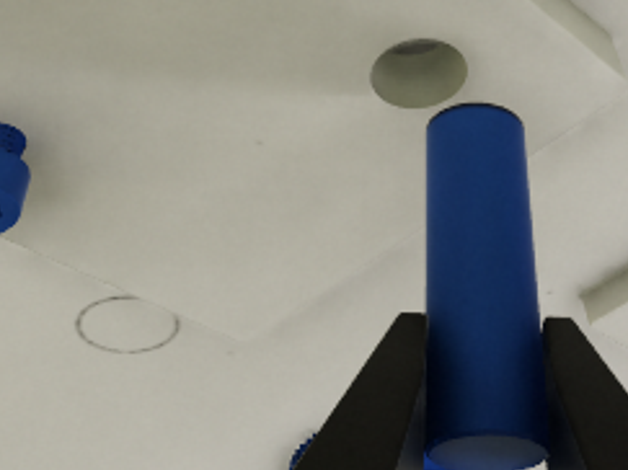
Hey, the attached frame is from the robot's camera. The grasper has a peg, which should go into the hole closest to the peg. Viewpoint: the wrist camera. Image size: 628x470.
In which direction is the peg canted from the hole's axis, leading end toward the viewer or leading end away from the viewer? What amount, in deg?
toward, 7 degrees

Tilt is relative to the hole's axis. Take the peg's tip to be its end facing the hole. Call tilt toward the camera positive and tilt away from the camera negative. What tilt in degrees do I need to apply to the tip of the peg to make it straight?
-7°

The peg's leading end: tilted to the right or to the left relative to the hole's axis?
right

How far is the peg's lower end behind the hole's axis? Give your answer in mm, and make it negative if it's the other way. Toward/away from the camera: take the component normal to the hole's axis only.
1.8

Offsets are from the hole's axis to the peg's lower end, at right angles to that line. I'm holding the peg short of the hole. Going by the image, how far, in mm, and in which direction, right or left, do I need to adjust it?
7.8 mm, left

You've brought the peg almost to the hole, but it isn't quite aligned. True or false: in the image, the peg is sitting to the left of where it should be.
False

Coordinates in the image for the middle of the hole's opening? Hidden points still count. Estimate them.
(419, 75)

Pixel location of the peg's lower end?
(474, 128)

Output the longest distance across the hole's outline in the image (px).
97 px

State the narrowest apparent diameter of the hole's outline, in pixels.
68 px

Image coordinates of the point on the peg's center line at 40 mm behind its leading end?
(485, 381)

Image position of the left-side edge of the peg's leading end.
(425, 131)

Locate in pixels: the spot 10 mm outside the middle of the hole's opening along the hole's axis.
(425, 118)

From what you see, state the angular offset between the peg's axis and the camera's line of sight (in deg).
57 degrees

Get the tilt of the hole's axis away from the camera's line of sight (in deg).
46 degrees

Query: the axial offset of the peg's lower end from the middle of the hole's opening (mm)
12.4 mm

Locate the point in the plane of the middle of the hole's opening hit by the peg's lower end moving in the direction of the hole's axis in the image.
(464, 75)

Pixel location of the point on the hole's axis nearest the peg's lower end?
(426, 129)
